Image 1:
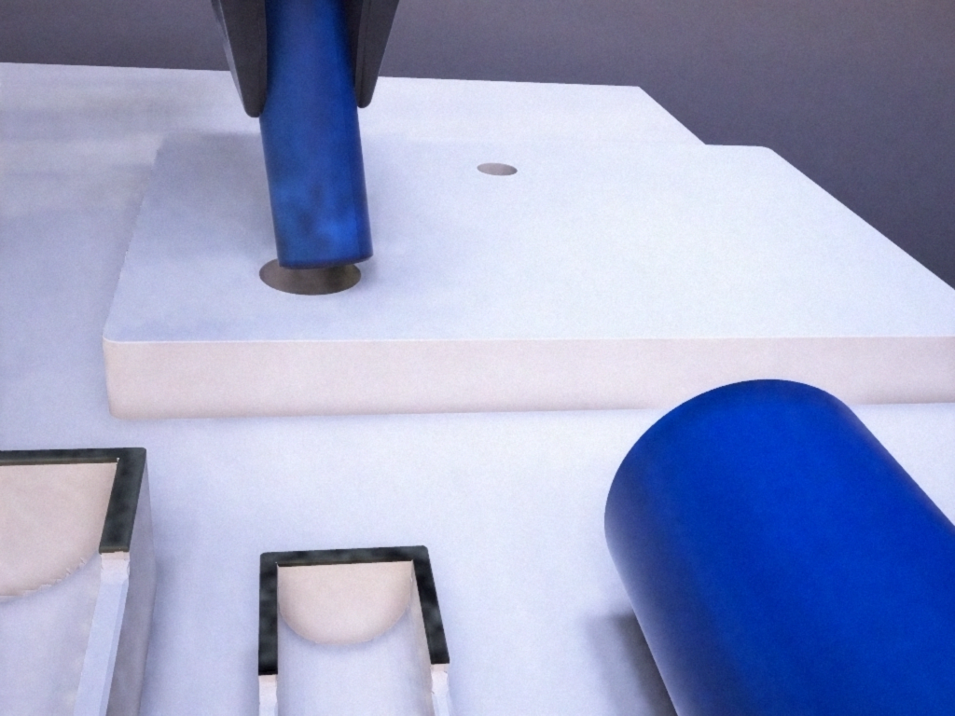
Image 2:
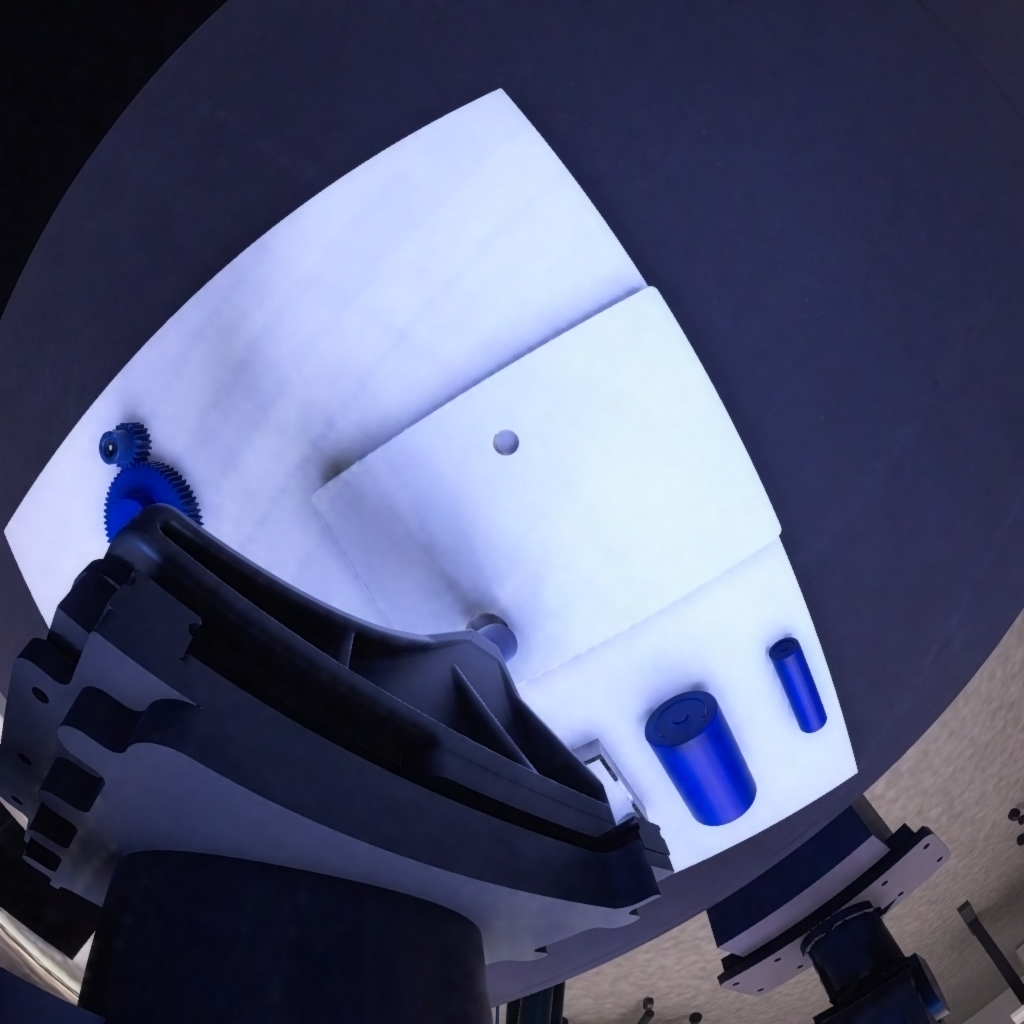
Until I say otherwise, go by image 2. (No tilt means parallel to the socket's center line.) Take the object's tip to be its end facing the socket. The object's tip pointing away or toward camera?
away
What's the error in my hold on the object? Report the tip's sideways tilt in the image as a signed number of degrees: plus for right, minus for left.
16.4°
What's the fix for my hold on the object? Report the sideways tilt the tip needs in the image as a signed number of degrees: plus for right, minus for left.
-16.4°
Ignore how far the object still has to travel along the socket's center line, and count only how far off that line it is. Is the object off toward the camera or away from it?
away
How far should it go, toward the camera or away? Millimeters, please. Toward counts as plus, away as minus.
+1 mm
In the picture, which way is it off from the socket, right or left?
right
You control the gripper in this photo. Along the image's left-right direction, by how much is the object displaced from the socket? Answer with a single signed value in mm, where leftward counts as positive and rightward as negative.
-5 mm
